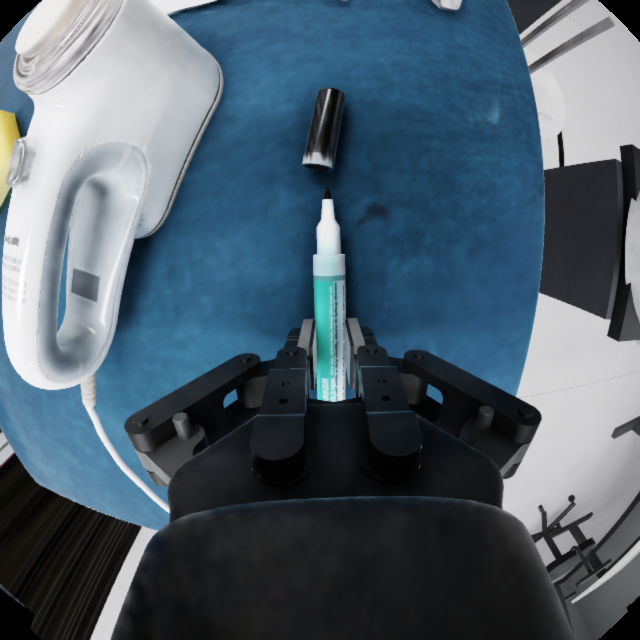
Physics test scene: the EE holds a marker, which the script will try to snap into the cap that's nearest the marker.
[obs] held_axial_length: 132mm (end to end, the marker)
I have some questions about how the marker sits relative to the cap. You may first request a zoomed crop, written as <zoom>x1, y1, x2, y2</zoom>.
<zoom>290, 150, 390, 250</zoom>
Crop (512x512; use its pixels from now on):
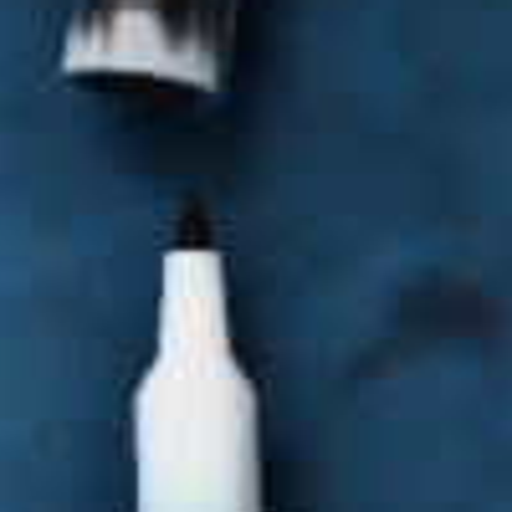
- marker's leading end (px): (190, 196)
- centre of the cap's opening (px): (141, 90)
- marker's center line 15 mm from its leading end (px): (194, 344)
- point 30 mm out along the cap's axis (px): (92, 380)
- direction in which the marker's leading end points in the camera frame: [-0.03, -0.97, -0.25]
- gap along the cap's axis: 10 mm
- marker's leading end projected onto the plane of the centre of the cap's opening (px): (207, 100)
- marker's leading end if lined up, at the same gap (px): (124, 186)
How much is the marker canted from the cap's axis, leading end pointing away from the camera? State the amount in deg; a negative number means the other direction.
3
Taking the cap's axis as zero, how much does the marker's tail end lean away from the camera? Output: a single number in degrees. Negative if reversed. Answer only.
-3
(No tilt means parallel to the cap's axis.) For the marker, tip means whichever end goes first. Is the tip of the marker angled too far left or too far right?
Too far left
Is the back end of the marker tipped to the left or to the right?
right
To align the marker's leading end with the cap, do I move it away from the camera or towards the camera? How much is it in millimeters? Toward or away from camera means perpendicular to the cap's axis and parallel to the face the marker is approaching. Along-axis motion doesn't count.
Hard to tell from this view: probably between 9 mm towards and 2 mm away. I'd look again from closer, or from another side.
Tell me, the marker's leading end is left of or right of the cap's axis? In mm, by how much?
right, 7 mm
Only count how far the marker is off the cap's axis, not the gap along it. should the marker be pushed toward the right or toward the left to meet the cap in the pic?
toward the left
